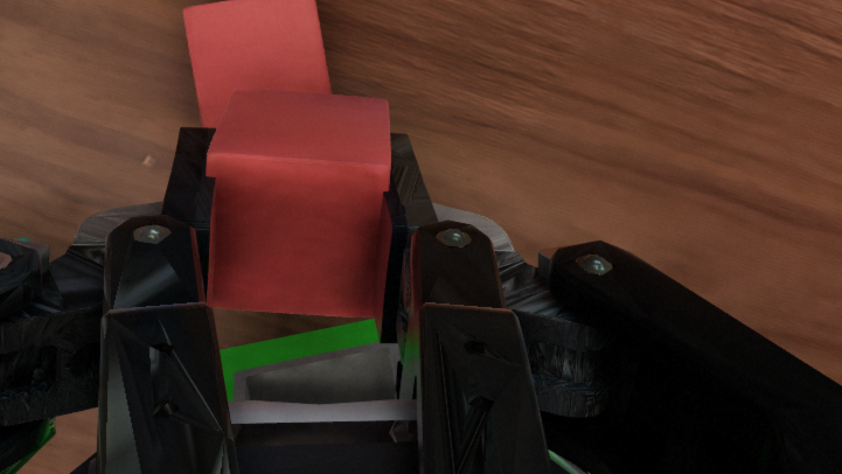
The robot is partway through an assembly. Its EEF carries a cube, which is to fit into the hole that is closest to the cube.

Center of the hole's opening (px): x=322, y=411
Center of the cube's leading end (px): x=295, y=266
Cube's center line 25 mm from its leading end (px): x=304, y=140
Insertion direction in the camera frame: [0.13, 0.94, 0.31]
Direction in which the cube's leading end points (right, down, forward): [-0.09, 0.95, 0.31]
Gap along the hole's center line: 30.8 mm
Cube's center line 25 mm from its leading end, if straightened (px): x=271, y=141
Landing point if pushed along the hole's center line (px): x=322, y=405
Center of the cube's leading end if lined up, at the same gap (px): x=295, y=271

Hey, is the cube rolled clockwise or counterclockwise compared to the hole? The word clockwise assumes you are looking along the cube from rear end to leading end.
Clockwise

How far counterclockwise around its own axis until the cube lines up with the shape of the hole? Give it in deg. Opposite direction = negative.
7

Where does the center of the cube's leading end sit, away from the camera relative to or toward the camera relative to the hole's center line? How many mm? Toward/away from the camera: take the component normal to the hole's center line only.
Away, 1.6 mm

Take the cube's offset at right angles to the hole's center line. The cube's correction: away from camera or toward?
Toward the camera.

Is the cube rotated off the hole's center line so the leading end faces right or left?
Left

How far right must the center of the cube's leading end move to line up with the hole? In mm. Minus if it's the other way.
-0.2
